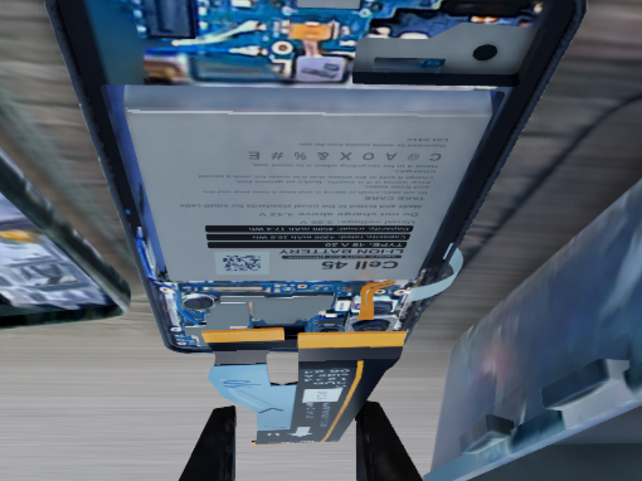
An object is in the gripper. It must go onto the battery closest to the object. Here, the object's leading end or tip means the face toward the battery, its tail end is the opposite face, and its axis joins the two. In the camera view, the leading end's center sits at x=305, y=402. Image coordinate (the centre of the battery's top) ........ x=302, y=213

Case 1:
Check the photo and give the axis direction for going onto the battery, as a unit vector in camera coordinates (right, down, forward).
[-0.04, -0.91, 0.40]

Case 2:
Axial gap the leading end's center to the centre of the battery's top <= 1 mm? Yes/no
No

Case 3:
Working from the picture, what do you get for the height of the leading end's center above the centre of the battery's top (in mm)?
40.1 mm

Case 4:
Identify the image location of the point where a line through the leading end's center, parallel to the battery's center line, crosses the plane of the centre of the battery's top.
x=299, y=197

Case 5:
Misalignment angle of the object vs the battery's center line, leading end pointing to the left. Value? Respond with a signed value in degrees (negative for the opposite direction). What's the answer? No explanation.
0

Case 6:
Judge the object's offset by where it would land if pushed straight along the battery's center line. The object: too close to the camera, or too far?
Too close

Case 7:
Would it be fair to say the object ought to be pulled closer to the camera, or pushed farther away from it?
pushed

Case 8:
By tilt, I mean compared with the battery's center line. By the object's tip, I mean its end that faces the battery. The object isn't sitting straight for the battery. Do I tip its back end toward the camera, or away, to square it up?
Toward

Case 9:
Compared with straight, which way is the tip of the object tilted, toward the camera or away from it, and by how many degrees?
Toward the camera, 3°

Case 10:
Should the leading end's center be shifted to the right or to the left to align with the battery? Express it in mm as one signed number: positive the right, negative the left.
0.4
